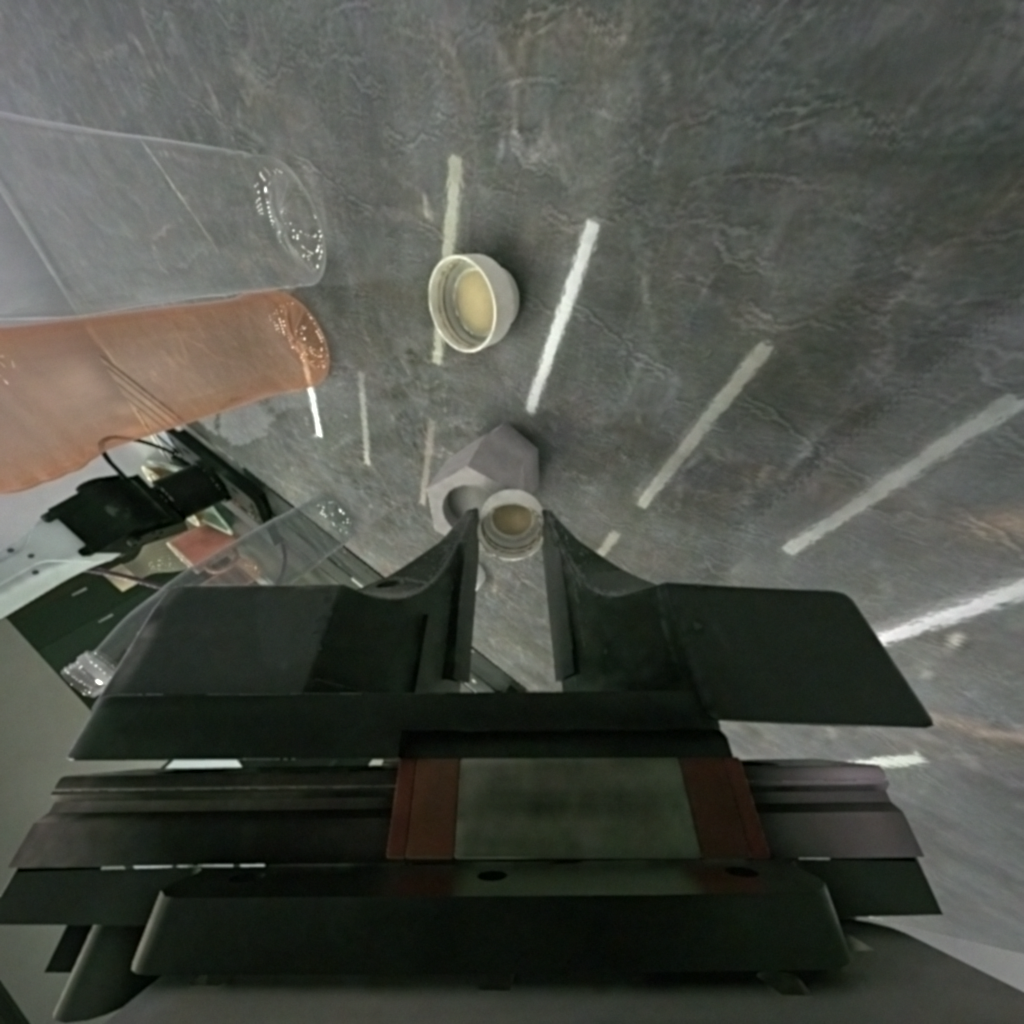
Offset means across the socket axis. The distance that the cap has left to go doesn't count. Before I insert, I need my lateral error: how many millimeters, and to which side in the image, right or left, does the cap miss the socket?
18 mm, right
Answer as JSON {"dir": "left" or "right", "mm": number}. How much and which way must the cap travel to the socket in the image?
{"dir": "left", "mm": 18}
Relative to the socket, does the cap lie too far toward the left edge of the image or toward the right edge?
It lies too far toward the right edge.
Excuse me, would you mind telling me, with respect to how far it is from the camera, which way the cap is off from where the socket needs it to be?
Too near the camera
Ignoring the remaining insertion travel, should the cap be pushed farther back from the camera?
Yes.
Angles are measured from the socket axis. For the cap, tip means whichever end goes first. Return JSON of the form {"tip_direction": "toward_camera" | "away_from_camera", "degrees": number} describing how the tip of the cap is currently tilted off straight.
{"tip_direction": "away_from_camera", "degrees": 6}
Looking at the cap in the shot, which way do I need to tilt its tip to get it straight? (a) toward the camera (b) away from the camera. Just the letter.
a
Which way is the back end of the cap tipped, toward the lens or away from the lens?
Toward the lens
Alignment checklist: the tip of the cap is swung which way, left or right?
left
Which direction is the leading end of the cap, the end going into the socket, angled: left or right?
left
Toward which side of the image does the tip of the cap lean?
Left
